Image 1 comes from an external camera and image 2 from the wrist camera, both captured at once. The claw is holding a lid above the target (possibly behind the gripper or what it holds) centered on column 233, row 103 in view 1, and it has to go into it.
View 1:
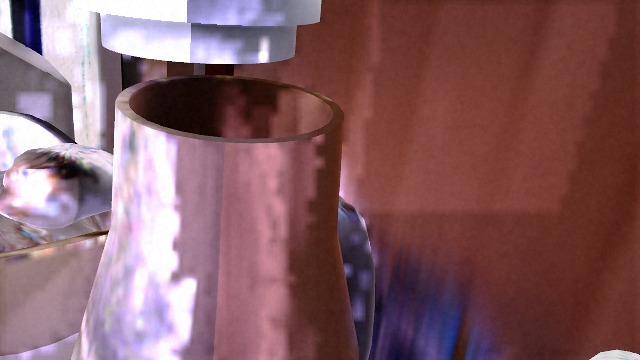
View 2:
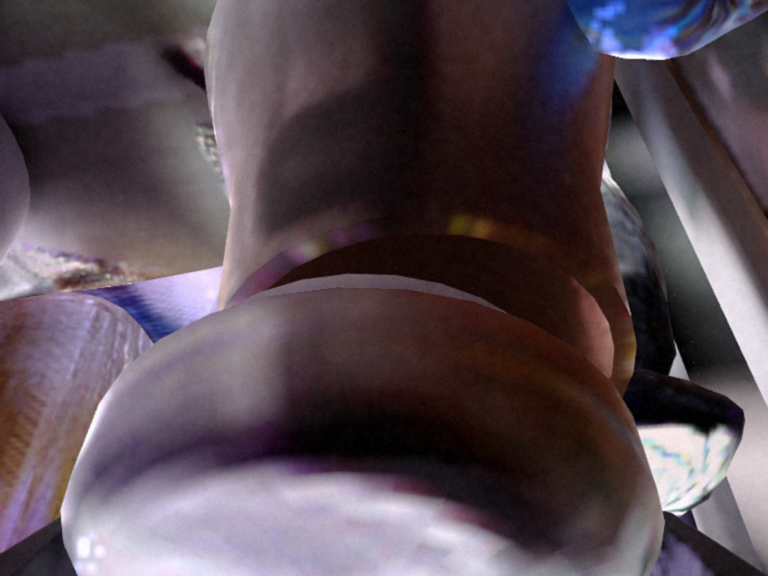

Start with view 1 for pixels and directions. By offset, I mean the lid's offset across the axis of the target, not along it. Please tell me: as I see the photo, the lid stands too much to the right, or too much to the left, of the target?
Too much to the left
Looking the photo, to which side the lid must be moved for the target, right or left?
Right
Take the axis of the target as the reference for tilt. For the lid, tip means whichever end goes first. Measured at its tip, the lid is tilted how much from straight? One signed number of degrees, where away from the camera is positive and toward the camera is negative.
-4°
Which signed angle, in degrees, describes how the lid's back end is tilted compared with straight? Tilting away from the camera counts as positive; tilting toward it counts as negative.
+4°
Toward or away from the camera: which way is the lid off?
Away from the camera
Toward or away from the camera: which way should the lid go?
Toward the camera
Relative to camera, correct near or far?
Near
